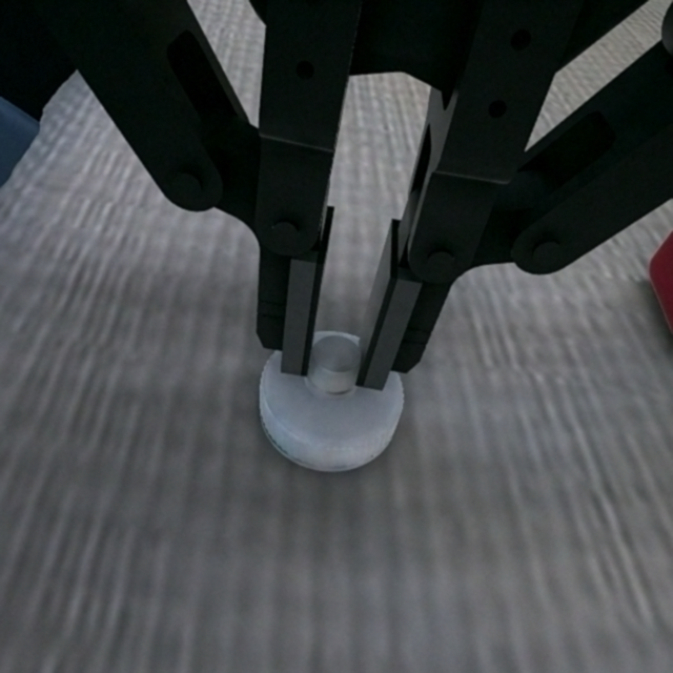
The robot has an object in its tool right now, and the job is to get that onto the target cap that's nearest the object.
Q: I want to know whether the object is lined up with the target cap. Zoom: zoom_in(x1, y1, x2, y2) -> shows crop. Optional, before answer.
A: zoom_in(180, 240, 440, 500)
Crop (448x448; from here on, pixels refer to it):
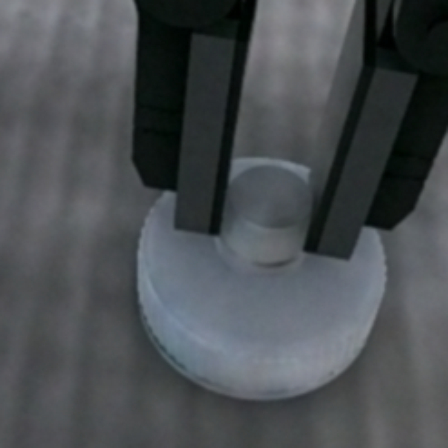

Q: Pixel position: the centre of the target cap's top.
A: [264, 246]

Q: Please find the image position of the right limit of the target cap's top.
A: [385, 269]

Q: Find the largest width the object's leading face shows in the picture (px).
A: 93

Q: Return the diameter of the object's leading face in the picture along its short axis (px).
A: 72

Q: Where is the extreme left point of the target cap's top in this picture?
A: [144, 223]

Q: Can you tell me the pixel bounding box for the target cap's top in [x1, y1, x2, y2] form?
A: [142, 155, 384, 356]

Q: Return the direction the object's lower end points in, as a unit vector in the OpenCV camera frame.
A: [-0.13, 0.66, 0.74]

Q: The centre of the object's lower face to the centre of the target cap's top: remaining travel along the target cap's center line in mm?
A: 1.2 mm

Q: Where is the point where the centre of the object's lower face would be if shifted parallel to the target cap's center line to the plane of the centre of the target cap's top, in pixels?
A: [260, 245]
